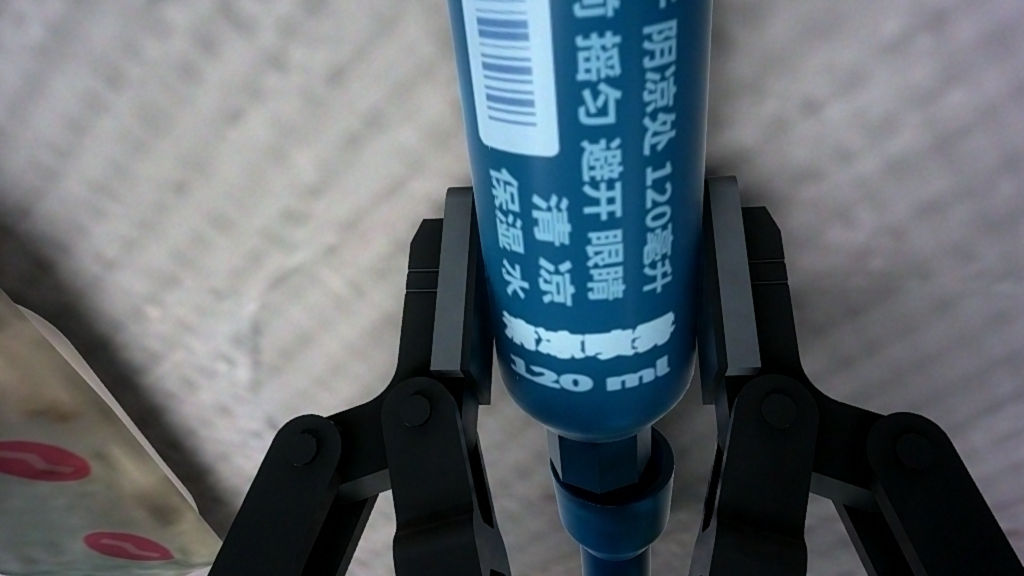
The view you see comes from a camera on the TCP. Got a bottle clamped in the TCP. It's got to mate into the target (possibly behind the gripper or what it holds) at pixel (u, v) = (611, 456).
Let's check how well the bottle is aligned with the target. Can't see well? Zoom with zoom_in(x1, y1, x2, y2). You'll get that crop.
zoom_in(360, 56, 880, 576)
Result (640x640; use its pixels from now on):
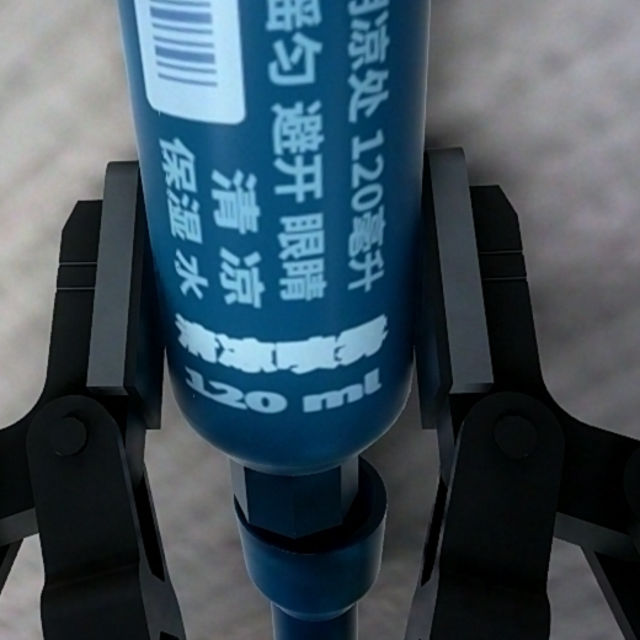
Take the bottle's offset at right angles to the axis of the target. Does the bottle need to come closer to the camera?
No.
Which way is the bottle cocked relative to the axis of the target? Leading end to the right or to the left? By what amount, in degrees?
0°
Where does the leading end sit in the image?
(294, 490)
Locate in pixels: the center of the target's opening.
(309, 493)
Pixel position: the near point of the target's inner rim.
(312, 544)
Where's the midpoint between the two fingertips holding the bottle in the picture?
(283, 213)
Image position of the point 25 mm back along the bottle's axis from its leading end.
(289, 383)
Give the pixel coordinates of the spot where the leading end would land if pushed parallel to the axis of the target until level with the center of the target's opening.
(295, 502)
